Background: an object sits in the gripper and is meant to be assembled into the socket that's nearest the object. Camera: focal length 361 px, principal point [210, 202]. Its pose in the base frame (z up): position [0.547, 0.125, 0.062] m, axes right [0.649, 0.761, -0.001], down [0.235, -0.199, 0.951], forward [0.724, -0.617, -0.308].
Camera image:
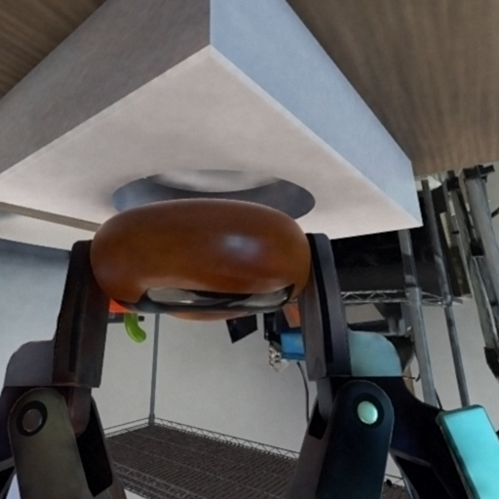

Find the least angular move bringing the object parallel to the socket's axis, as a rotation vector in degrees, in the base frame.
[0, -2, 0]

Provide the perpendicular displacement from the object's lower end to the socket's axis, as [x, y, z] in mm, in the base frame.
[6.8, -0.7, 0.0]

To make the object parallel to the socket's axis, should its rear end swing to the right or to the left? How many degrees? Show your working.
Leading end at [200, 220]
20 mm back along its center line: [201, 287]
If it were straight, that would be at [199, 287]
The difference has a component of 2.1 px to the right
At about 3.42 px/mm, that's 2.1 / 3.42 = 0.6 mm
Its rear end leans asin(0.6 / 20) = 2° that way, so its leading end points to the left
=> left, 2 degrees

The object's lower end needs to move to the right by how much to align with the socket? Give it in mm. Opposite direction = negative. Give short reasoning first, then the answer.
Leading end at [200, 220], socket at [212, 209]
Gap along the axis ≈ 5.6 mm
Pushed straight in, it lands at [200, 203]
Its miss has a component of 12.3 px to the left
Scale that way ≈ 3.11 px/mm
Offset = 12.3 / 3.11 = 4.0 mm
=> 4.0

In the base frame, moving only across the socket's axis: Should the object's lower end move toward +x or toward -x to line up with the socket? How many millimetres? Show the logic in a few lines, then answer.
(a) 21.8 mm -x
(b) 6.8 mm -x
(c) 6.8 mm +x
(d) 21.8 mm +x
Move to the right ≈ 3.9 mm, along [0.66, 0.75, 0.00]
Move further from the camera ≈ 5.6 mm, along [0.75, -0.66, 0.00]
x: 3.9 × 0.66 + 5.6 × 0.75 = 6.8 mm
=> c

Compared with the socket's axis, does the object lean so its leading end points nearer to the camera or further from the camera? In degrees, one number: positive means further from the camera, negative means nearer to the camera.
-1

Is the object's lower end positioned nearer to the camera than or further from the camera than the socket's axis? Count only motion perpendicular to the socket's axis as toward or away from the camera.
nearer

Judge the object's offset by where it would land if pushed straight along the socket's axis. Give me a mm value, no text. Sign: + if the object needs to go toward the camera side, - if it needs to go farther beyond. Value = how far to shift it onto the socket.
-5.6

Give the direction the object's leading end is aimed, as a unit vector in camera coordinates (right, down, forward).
[-0.03, -0.96, 0.29]

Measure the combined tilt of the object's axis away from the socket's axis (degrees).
2 degrees
